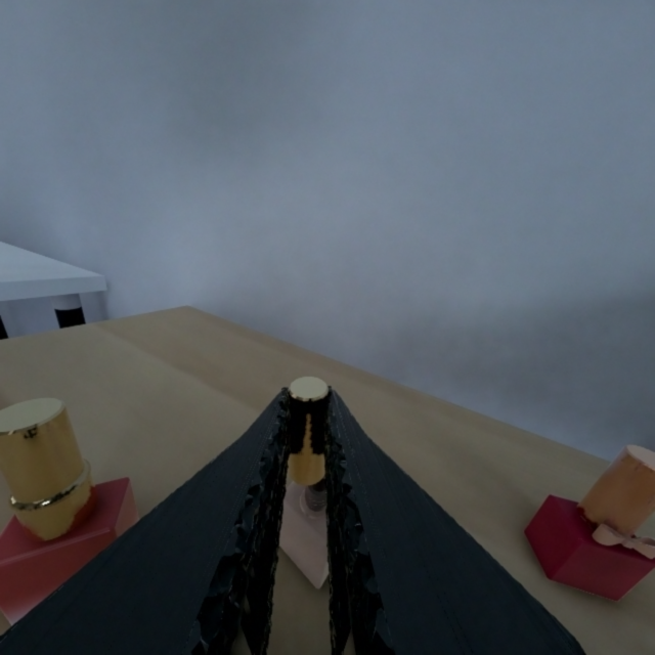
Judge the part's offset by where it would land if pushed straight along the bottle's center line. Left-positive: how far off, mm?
6.2 mm
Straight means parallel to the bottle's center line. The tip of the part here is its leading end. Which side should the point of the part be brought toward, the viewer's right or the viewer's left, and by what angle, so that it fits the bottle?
The viewer's left, 5°
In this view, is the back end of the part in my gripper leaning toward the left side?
Yes
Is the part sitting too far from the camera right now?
No
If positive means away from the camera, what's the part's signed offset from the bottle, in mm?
-0.9 mm
